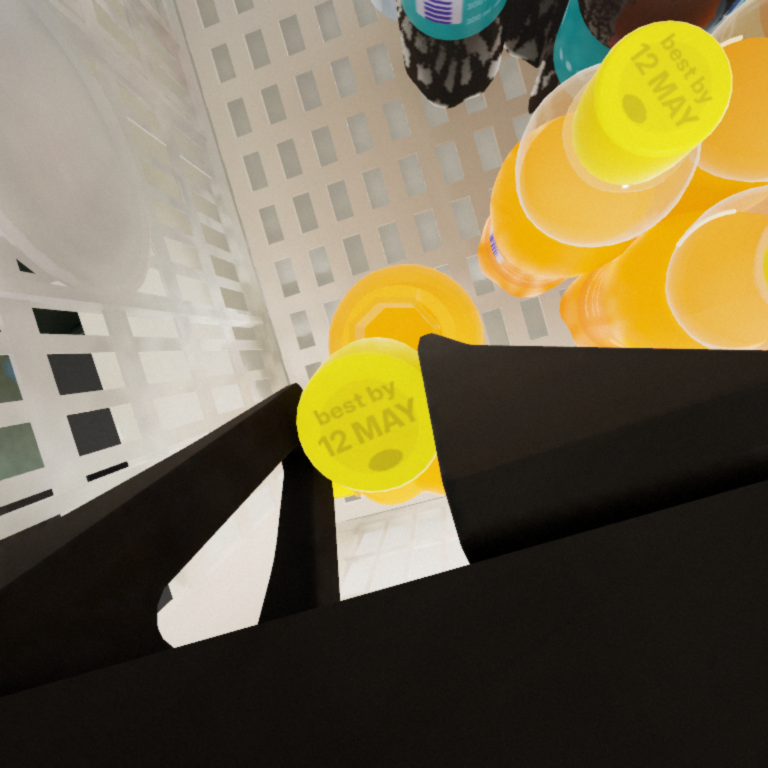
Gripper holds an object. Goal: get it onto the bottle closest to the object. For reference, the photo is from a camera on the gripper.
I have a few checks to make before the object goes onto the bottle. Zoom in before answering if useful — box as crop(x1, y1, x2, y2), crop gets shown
crop(210, 260, 530, 580)
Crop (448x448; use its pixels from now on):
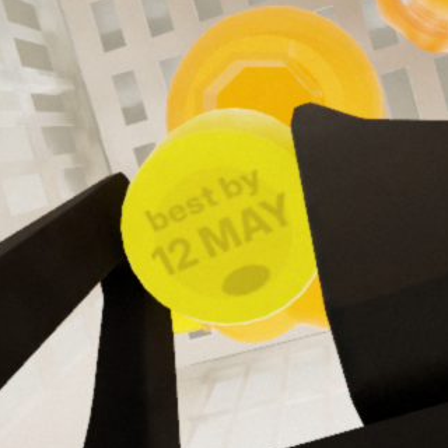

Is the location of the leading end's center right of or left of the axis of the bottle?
left

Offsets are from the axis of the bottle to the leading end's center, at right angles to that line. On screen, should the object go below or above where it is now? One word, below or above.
above

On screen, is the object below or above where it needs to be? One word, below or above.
below

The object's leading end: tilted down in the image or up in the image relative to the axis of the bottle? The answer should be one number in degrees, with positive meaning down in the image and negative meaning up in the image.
-10

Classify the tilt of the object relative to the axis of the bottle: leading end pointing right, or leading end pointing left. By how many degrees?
left, 3 degrees
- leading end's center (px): (234, 194)
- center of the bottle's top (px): (256, 115)
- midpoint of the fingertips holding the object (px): (224, 175)
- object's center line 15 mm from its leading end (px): (224, 224)
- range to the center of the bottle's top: 11.4 cm
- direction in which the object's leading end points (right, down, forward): [0.08, -0.25, 0.97]

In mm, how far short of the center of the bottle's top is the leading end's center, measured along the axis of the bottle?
Hard to tell from nearly end-on: roughly 0 to 12 mm. A side view would help.
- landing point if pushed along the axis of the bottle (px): (241, 188)
